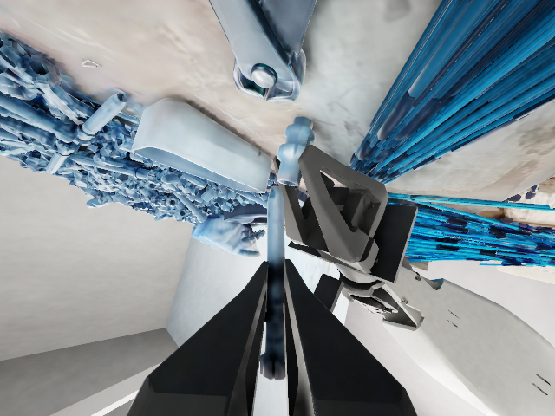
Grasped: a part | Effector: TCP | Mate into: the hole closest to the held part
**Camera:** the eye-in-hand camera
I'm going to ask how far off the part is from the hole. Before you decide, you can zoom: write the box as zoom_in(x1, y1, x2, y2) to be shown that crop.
zoom_in(230, 160, 330, 260)
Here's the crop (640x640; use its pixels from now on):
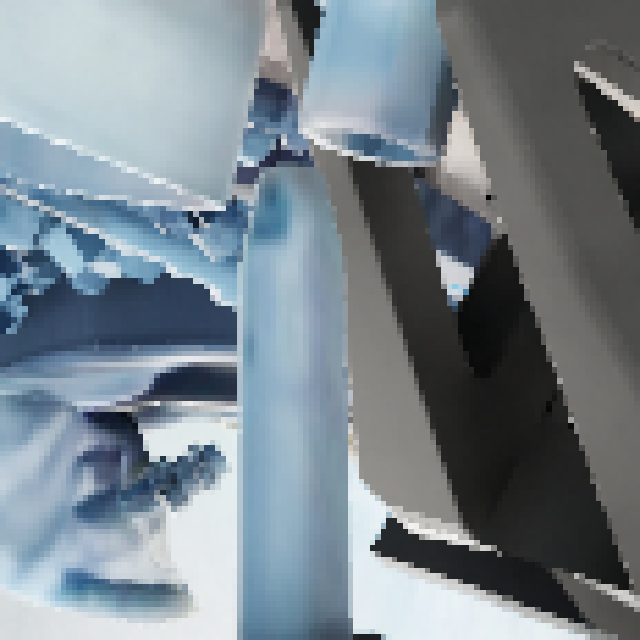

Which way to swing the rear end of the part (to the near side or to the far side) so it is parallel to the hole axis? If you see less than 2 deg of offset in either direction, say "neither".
far side

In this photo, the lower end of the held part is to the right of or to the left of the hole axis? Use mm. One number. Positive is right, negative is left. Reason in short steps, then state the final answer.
Leading end at (290, 177), hole at (369, 145)
Gap along the axis ≈ 5.0 mm
Pushed straight in, it lands at (302, 129)
Its miss has a component of 69.1 px left
Scale that way ≈ 9.84 px/mm
Offset = 69.1 / 9.84 = 7.0 mm
Answer: -7.0

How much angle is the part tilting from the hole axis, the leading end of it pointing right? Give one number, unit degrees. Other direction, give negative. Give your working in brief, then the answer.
Leading end at (290, 177)
30 mm back along its center line: (293, 474)
If it were straight, that would be at (220, 469)
The difference has a component of 72.0 px right
At about 10.29 px/mm, that's 72.0 / 10.29 = 7.0 mm
Its rear end leans asin(7.0 / 30) = 13° that way, so its leading end points left
Answer: -13

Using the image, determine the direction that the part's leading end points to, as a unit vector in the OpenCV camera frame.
[-0.01, -0.96, 0.27]

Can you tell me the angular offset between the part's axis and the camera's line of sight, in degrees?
68 deg

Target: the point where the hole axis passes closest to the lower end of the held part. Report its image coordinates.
(358, 192)

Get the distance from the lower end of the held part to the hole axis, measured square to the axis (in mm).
7.0 mm
